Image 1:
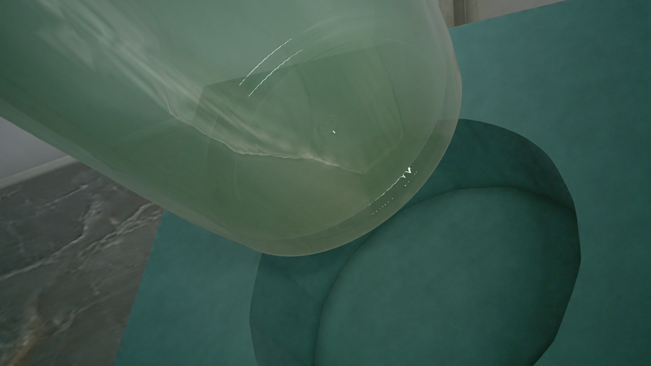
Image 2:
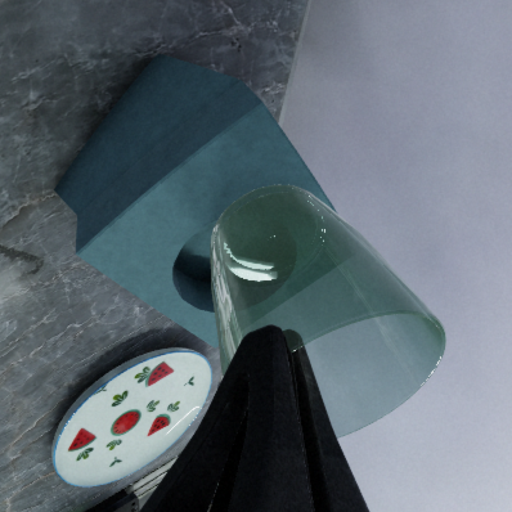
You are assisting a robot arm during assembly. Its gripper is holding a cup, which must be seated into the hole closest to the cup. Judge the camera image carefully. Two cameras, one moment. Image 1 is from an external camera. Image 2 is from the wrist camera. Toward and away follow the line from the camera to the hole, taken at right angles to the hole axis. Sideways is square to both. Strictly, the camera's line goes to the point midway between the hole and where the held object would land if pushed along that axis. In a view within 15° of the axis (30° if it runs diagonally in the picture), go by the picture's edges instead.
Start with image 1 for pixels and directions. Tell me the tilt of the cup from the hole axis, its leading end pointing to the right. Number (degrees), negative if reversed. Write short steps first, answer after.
Leading end at [333, 133]
30 mm back along its center line: [253, 44]
If it were straight, that would be at [255, 42]
The difference has a component of 3.2 px to the left
At about 5.34 px/mm, that's 3.2 / 5.34 = 0.6 mm
Its back end leans asin(0.6 / 30) = 1° that way, so its leading end points to the right
Answer: +1
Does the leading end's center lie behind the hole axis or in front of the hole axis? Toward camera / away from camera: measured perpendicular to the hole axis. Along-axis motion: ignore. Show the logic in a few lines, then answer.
Image 1: leading end at [333, 133], hole at [400, 265]
Image 2: leading end at [269, 235], hole at [236, 267]
Let g be the gap along the axis, d the offset away from image 1's camera, and s the offset to the right in image 1
s ≈ 7.4 mm
In image 1 it looks 29.8 mm out along the axis: 0.63 g + 0.78 d - 0.03 s = 29.8
In image 2 it looks -8.8 mm out along the axis: 0.7 g - 0.63 d + 0.34 s = -8.8
Solving: g = 10.7 mm, d = 29.8 mm
Answer: Behind
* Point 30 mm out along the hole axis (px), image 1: [325, 183]
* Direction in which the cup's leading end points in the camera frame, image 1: [0.51, 0.52, 0.69]
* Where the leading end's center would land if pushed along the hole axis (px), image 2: [262, 223]
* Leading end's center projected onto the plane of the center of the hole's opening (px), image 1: [357, 161]
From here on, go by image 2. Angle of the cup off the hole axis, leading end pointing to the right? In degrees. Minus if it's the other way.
+1
